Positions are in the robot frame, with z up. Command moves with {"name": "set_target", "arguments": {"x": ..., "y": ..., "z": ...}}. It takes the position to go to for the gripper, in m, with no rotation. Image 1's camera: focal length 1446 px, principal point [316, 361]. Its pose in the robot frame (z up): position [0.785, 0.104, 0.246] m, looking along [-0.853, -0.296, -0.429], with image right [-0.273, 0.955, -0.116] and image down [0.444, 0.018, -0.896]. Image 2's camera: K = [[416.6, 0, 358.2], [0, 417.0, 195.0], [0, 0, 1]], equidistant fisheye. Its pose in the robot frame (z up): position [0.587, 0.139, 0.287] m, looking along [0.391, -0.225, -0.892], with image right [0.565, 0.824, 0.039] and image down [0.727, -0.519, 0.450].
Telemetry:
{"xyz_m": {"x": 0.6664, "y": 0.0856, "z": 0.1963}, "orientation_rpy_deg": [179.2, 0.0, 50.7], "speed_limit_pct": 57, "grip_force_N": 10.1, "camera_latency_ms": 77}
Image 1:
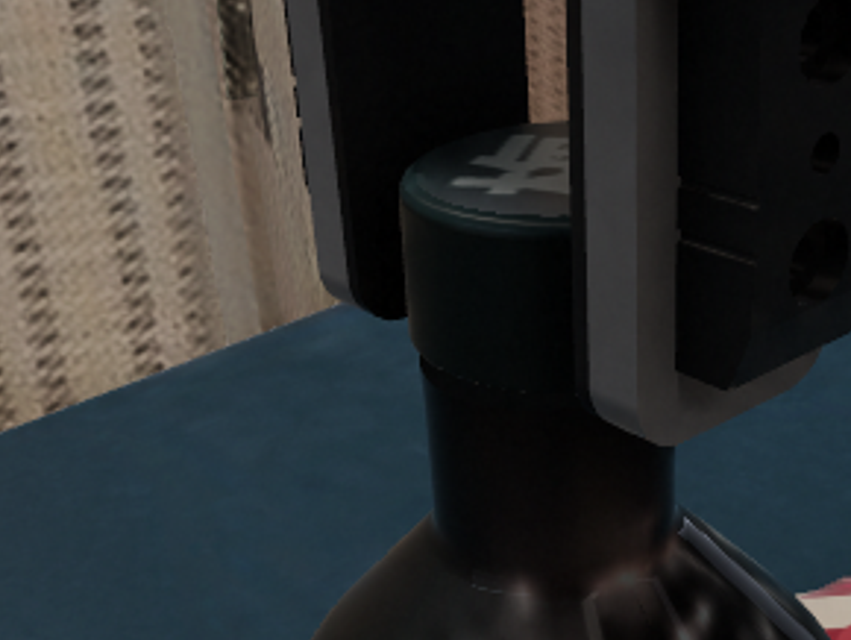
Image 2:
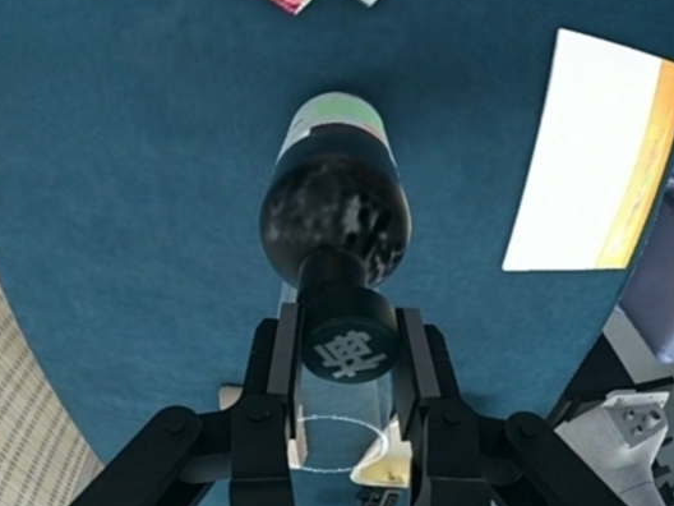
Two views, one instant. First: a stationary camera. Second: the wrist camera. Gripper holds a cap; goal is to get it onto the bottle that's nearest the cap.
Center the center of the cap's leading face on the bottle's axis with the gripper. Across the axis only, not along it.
{"name": "set_target", "arguments": {"x": 0.6622, "y": 0.0822, "z": 0.1963}}
